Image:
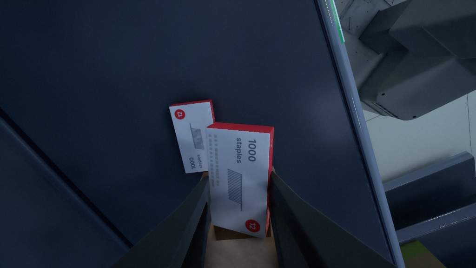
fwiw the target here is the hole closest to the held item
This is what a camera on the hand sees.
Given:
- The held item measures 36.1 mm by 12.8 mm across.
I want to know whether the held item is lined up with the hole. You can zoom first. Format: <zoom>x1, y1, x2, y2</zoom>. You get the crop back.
<zoom>120, 68, 320, 268</zoom>
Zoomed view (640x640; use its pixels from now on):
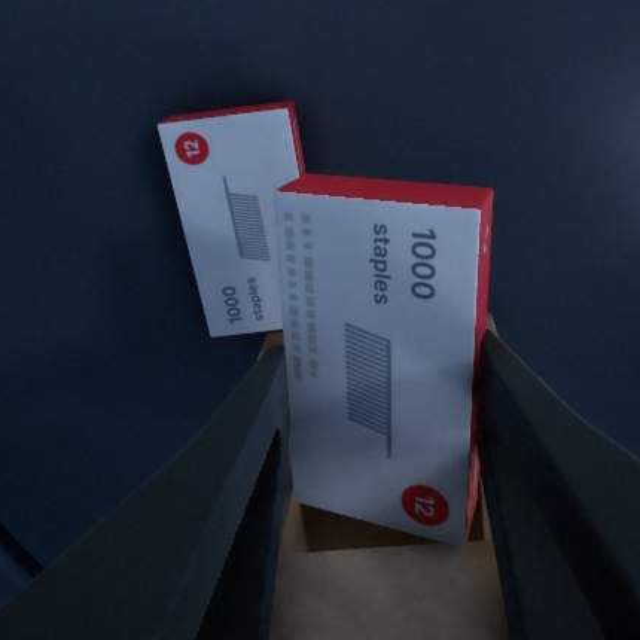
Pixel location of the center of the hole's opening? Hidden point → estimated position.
(385,508)
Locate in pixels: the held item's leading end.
(385,501)
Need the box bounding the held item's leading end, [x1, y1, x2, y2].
[293, 460, 477, 549]
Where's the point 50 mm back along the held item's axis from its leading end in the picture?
(383,280)
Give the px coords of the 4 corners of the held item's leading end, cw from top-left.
(318,460), (477,499), (465,549), (293,502)
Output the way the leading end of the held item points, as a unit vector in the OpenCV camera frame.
[0.01, 0.95, 0.30]
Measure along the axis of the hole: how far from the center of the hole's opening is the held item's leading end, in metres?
0.002 m
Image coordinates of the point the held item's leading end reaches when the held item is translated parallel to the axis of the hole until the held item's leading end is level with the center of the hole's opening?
(386,508)
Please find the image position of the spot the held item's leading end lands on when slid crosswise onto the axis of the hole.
(384,500)
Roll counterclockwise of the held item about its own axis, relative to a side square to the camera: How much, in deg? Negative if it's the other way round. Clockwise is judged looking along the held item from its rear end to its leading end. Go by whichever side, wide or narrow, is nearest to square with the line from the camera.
-19
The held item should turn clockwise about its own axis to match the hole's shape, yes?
no
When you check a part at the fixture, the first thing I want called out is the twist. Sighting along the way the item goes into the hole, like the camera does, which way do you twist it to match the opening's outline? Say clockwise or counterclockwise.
counterclockwise
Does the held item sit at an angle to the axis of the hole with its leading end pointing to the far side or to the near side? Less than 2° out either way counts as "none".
none
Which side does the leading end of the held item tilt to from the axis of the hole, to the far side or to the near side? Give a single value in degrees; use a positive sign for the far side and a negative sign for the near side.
-1
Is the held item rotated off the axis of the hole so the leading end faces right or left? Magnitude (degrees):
left, 6°
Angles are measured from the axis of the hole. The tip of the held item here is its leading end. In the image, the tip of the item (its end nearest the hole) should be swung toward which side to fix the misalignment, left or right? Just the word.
right
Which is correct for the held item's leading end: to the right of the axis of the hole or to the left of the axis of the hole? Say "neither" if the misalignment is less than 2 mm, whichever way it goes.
neither
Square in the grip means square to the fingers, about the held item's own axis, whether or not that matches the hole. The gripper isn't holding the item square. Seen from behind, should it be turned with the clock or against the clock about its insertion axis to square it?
It should be turned against the clock.
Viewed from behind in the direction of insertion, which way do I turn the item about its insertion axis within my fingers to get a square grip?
Anticlockwise
